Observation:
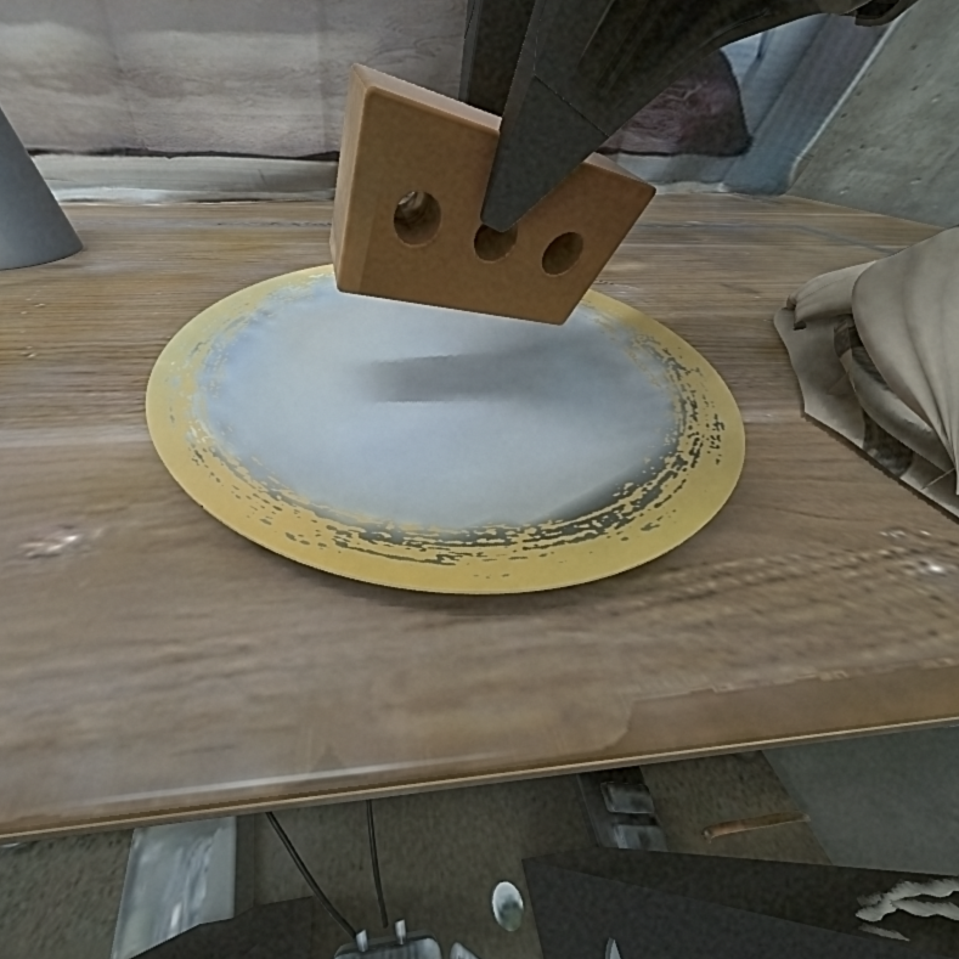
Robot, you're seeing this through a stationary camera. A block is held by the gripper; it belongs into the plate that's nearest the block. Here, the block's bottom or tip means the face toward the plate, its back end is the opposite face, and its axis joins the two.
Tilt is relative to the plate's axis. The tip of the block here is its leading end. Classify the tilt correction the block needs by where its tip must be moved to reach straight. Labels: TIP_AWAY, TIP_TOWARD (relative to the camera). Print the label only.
TIP_TOWARD
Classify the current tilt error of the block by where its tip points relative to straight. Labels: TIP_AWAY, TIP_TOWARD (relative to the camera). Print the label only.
TIP_AWAY
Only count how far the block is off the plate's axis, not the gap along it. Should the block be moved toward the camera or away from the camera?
away from the camera
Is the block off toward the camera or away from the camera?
toward the camera
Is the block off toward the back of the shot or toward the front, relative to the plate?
Toward the front
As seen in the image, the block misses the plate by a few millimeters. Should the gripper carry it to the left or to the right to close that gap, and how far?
To the left, 3.8 mm
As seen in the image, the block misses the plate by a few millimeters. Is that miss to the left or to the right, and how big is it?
To the right, 3.8 mm
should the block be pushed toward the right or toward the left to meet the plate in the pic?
toward the left
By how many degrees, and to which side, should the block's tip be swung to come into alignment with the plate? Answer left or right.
15 degrees, right
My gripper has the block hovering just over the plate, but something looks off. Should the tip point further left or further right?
Further right.
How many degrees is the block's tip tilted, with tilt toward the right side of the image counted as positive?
-15°
